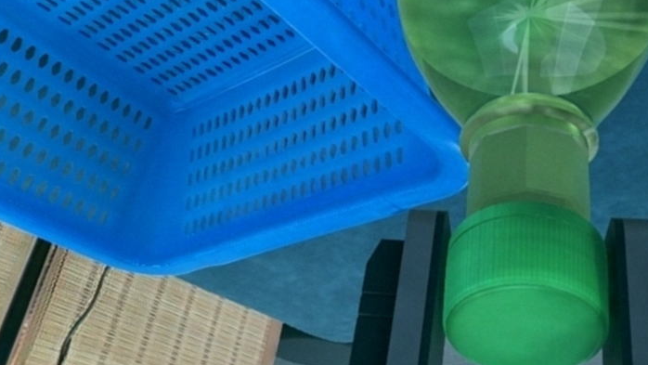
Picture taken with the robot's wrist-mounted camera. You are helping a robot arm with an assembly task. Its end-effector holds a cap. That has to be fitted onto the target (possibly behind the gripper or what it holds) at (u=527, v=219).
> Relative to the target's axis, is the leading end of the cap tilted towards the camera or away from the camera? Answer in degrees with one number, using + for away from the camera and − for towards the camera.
15
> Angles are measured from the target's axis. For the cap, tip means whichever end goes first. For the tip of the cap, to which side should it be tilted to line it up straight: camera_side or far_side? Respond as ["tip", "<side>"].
["tip", "camera_side"]
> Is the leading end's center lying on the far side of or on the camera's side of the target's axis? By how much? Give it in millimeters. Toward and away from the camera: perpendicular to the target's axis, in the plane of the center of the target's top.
Camera's side, 2.9 mm
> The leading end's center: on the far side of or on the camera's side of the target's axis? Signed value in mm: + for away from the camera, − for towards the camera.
-2.9
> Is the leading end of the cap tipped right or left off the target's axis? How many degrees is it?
0°
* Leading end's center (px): (526, 255)
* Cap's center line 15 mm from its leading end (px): (524, 319)
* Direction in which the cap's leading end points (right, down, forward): [0.09, -0.70, 0.71]
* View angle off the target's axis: 62°
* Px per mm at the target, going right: 4.9
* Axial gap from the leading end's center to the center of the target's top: 9.5 mm
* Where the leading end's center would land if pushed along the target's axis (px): (526, 213)
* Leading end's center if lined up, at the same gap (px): (526, 262)
